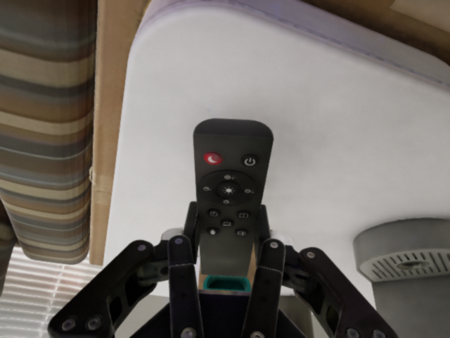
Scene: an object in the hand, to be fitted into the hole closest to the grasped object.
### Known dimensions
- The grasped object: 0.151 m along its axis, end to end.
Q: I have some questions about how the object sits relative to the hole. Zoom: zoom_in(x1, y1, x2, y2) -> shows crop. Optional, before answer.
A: zoom_in(160, 150, 320, 310)
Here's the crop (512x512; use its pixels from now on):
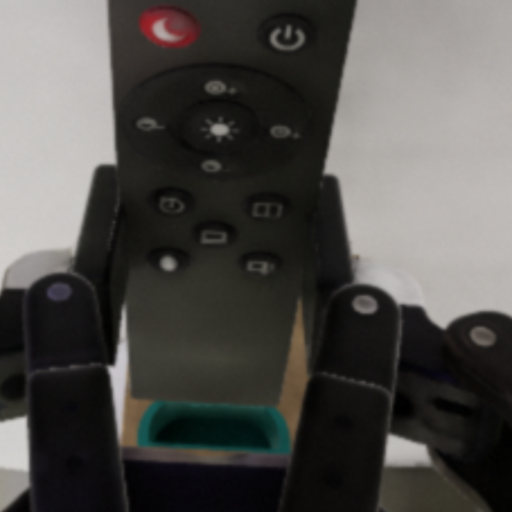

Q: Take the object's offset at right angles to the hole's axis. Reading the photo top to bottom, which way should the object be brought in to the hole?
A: Toward the top

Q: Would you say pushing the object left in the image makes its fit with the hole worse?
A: Yes

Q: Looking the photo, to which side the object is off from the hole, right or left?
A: Left

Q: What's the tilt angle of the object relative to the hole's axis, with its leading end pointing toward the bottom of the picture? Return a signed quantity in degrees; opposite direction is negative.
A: 9

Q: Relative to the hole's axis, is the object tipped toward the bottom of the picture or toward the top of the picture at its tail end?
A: up
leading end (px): [205, 379]
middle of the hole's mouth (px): [214, 420]
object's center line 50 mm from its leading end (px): [212, 277]
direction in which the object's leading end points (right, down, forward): [-0.03, 0.68, 0.73]
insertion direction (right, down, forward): [-0.02, 0.55, 0.83]
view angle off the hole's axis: 14°

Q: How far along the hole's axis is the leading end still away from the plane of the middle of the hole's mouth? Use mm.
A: Can't tell exactly when looking along the axis: roughly 28 to 61 mm. A look from the side would settle it.
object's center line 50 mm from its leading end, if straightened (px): [209, 312]
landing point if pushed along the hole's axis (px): [203, 425]
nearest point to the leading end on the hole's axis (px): [218, 373]
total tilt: 9°
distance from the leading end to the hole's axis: 3 mm
